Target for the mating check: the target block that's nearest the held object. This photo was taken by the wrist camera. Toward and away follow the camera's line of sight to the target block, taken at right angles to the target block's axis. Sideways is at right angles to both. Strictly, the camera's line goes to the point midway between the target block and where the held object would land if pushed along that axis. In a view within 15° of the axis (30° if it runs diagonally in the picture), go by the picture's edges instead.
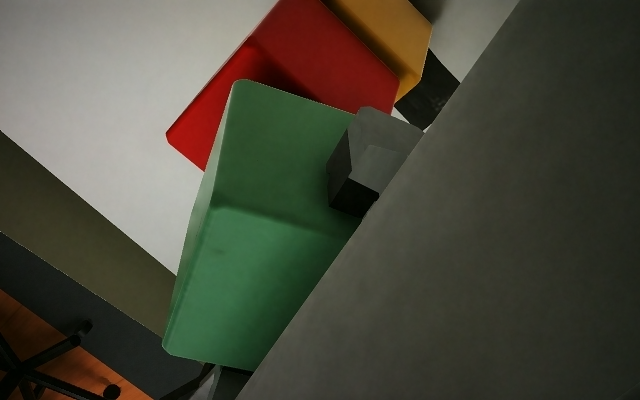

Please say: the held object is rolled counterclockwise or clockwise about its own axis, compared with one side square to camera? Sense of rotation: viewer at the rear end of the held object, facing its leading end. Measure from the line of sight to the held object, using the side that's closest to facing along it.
Clockwise
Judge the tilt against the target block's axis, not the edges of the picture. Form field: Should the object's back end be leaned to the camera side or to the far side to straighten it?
The back end should be leaned 7° to the far side.
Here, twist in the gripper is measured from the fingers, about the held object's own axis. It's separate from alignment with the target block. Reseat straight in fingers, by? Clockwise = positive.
+6°
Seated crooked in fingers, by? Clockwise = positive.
-6°
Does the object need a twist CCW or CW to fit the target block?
It needs a 20° twist CW.
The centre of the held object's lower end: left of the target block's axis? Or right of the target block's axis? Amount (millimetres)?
Right, 11 mm
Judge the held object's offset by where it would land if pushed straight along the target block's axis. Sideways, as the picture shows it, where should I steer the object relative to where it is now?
Further left
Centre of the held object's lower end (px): [296, 175]
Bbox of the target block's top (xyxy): [159, 37, 381, 235]
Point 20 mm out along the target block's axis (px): [241, 191]
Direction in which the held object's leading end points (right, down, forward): [-0.03, -0.63, 0.78]
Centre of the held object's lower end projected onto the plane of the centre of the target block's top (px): [305, 156]
